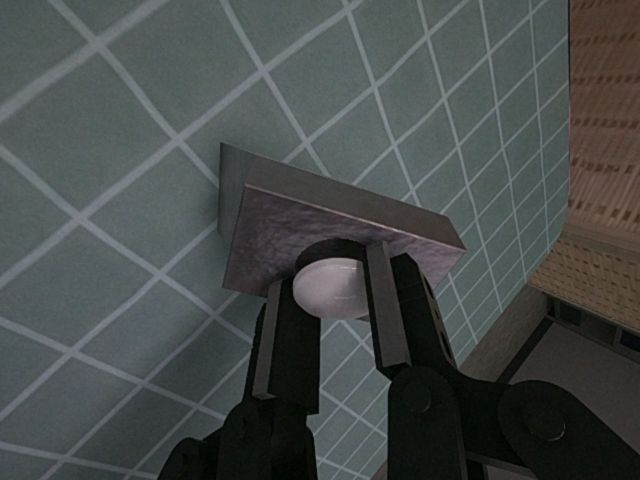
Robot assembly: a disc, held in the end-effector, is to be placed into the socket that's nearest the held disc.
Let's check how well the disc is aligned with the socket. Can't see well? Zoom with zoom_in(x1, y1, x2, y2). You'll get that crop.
zoom_in(240, 180, 420, 360)
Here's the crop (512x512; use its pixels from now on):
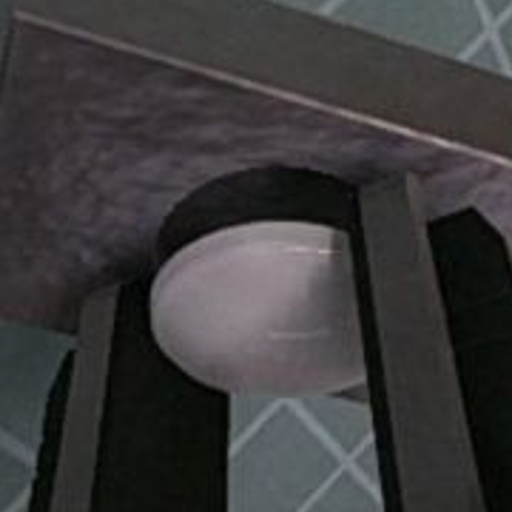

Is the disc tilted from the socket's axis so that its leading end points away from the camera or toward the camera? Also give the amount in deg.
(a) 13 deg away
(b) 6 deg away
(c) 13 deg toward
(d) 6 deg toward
d

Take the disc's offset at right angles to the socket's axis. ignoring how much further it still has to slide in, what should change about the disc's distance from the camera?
make it farther

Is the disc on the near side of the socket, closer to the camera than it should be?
Yes

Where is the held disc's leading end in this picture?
(279, 273)

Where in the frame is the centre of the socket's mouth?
(275, 262)

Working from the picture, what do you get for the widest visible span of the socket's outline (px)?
245 px

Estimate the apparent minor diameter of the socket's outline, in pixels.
177 px

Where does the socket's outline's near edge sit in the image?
(270, 166)

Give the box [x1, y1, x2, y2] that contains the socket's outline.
[153, 166, 397, 344]

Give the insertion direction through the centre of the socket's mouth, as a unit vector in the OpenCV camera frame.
[0.01, -0.62, 0.79]

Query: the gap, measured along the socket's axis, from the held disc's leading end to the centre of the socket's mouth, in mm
4.5 mm

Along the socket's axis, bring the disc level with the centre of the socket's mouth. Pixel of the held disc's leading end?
(278, 246)

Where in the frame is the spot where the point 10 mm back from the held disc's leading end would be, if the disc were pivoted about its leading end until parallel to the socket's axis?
(283, 338)
